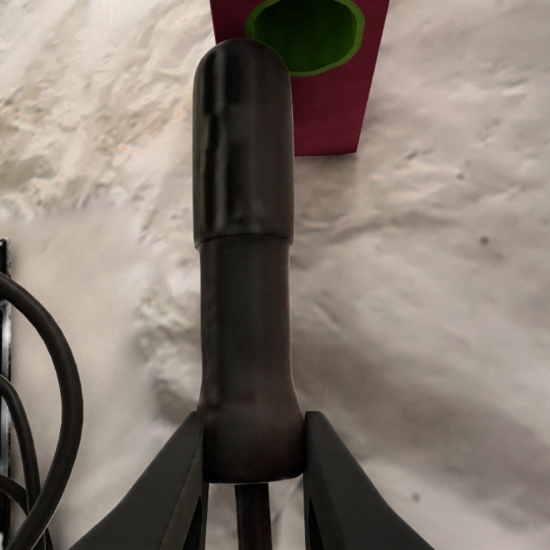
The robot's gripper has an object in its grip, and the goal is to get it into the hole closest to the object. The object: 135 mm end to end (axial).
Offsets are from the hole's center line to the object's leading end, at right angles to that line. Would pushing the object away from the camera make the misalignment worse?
No
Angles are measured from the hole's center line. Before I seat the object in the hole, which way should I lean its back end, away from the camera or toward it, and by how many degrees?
Toward the camera, by 9 degrees.
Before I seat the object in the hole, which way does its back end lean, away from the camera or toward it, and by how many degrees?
Away from the camera, by 9 degrees.
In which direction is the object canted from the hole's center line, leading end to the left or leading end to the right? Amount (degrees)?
1° left
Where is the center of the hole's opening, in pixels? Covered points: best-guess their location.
[304, 35]
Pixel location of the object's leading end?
[241, 51]
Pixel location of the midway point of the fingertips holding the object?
[256, 436]
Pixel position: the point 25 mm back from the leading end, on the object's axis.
[245, 164]
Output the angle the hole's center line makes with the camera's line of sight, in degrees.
47
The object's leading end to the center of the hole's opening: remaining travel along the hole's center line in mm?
4.3 mm
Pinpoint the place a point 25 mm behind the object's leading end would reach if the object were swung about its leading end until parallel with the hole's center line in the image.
[242, 154]
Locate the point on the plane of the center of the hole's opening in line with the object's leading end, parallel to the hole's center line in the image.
[241, 34]
